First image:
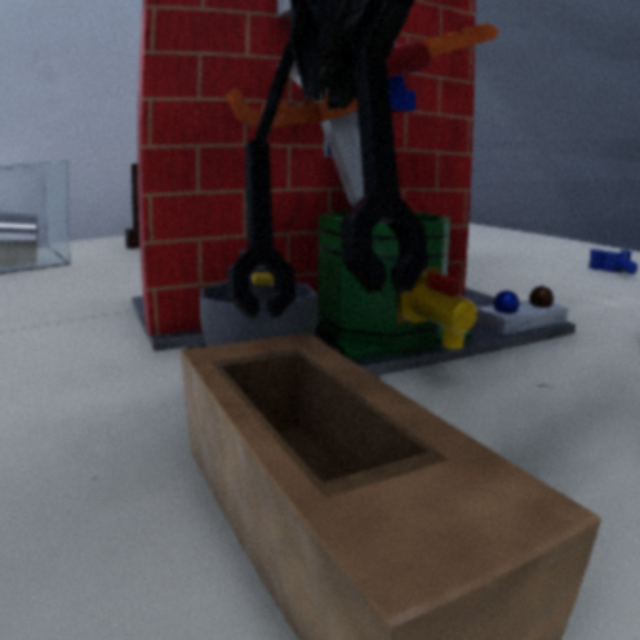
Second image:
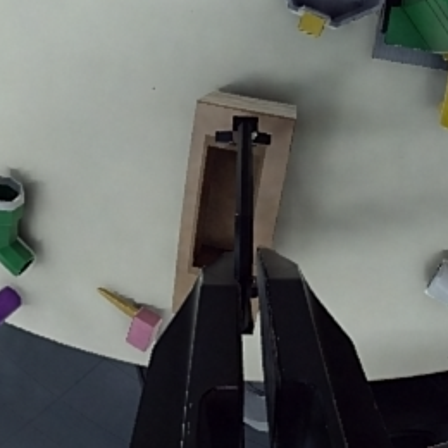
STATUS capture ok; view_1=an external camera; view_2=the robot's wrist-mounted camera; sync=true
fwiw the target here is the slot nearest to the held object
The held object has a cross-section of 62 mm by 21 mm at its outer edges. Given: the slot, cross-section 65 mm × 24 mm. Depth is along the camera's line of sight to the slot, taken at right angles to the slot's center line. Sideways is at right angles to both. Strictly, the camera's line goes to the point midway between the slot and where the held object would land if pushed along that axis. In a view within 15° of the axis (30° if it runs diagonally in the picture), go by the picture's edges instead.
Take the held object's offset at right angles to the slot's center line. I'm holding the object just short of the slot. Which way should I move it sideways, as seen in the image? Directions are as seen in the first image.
Left.
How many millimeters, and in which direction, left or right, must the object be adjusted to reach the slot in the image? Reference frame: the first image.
2.3 mm, left
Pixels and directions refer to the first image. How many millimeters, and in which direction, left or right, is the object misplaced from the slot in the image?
2.3 mm, right
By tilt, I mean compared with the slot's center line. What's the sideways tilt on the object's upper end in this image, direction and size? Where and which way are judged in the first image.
Left, 4°
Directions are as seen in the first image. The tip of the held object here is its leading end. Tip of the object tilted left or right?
Right
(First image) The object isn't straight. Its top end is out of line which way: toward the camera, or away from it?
away
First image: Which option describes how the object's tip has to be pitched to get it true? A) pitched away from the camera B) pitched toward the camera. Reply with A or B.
A
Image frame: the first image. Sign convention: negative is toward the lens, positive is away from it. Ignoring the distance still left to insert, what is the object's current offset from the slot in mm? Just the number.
15.5
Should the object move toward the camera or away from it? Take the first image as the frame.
toward
